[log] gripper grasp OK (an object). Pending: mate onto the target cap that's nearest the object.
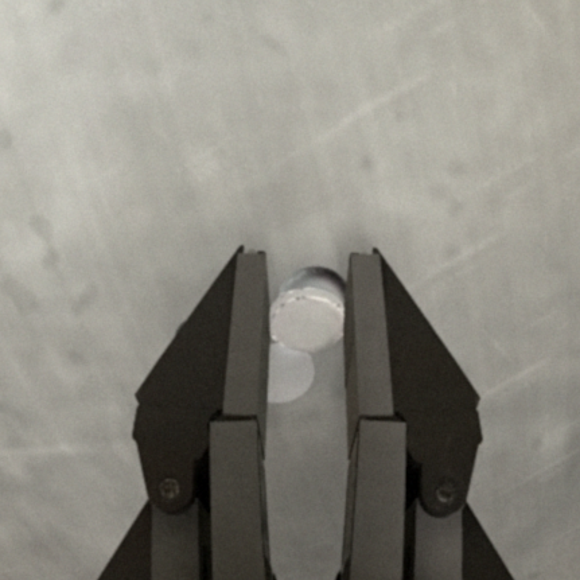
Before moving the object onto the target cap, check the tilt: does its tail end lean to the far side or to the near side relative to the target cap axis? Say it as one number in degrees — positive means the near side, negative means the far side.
-12.2
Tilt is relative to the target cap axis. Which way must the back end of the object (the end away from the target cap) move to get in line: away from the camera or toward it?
Toward it
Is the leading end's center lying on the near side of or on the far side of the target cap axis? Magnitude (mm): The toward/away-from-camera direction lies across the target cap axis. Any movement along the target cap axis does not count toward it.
Near side, 1.8 mm
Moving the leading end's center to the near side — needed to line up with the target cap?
No
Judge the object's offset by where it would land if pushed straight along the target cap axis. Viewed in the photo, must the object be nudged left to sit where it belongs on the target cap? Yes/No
No
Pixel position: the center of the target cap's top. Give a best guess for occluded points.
(315, 303)
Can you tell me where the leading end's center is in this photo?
(307, 318)
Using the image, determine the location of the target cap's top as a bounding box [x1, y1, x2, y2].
[278, 270, 351, 334]
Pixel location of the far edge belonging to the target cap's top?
(318, 335)
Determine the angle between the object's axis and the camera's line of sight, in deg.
41.1°
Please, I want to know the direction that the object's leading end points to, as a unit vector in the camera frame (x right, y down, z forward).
[-0.04, -0.51, 0.86]
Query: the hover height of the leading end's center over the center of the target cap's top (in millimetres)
10.9 mm
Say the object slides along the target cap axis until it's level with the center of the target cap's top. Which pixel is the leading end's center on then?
(305, 298)
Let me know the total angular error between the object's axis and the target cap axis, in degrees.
12.2°
